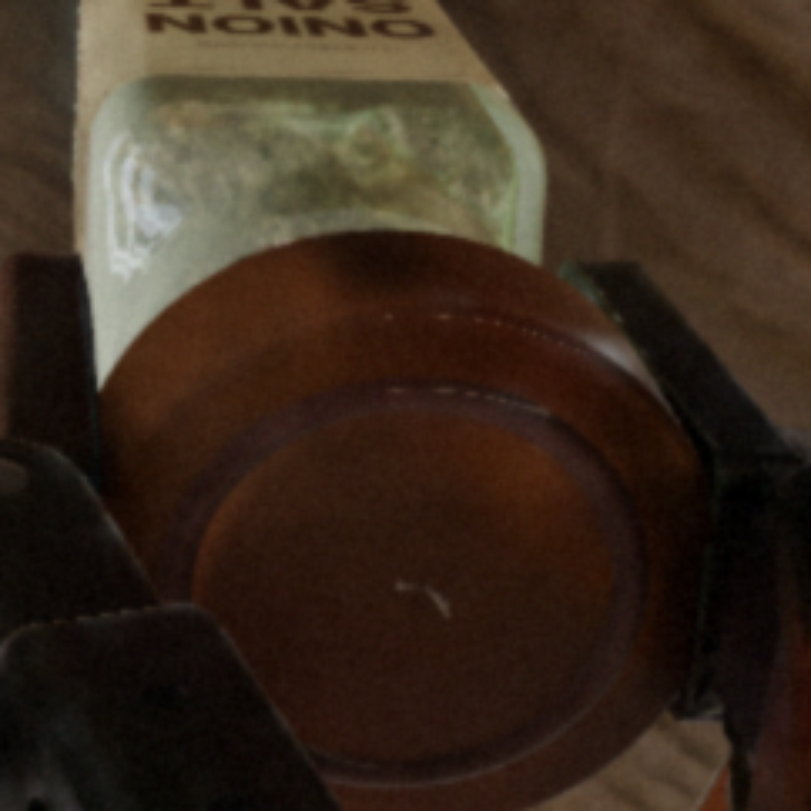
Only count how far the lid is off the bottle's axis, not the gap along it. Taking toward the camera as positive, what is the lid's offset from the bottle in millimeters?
3.7 mm
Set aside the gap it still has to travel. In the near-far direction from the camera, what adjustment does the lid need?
Move it farther from the camera.
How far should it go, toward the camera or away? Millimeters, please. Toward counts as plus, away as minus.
-3.7 mm
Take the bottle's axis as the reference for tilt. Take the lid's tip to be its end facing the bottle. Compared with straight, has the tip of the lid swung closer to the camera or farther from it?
closer
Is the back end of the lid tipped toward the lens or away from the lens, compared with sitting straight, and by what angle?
Away from the lens, 4.0°
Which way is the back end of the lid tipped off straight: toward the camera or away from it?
The back end is tipped away from the camera.
